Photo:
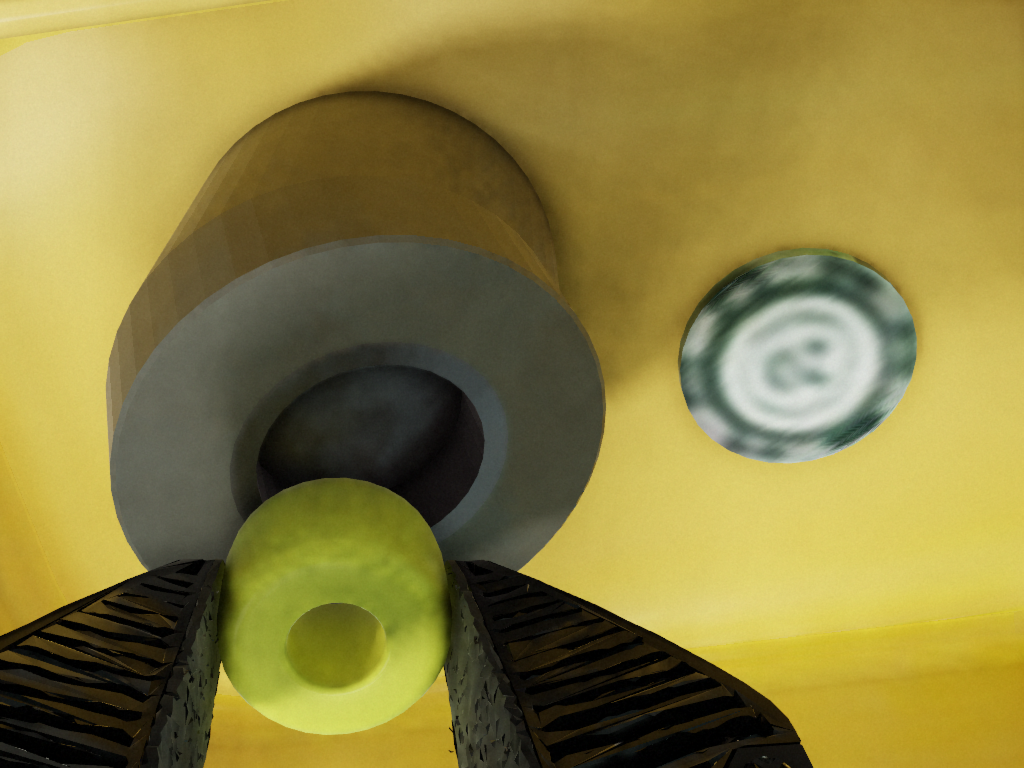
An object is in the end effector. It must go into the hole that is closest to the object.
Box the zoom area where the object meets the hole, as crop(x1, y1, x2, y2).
crop(0, 50, 620, 670)
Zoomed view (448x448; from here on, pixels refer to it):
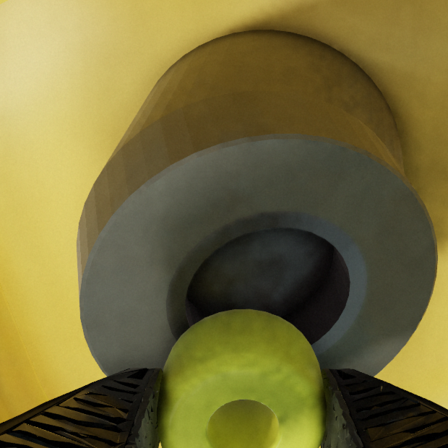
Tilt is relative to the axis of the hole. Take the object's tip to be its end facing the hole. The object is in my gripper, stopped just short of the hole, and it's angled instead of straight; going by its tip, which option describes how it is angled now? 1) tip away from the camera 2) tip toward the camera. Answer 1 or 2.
1
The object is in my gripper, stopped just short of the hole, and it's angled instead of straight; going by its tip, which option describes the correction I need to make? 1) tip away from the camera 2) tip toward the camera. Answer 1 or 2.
2
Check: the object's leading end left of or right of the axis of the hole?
left
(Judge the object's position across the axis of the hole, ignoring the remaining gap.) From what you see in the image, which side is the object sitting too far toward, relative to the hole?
The left
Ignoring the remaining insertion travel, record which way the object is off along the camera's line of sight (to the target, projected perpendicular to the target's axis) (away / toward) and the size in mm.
Away, 10 mm
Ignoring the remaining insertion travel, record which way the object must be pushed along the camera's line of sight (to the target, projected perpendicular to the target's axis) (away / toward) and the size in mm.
Toward, 10 mm
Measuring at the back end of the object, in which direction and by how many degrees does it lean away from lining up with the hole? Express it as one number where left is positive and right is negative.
+7°
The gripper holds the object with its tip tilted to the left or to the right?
The tip is tilted to the right.
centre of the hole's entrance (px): (269, 297)
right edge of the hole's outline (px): (349, 273)
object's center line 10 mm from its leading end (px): (242, 401)
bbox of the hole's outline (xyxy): [185, 227, 350, 361]
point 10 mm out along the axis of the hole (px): (281, 332)
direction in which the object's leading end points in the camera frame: [-0.14, -0.37, 0.92]
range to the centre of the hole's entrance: 15.8 cm
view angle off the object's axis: 30°
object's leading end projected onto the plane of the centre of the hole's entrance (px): (236, 351)
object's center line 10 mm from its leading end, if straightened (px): (252, 409)
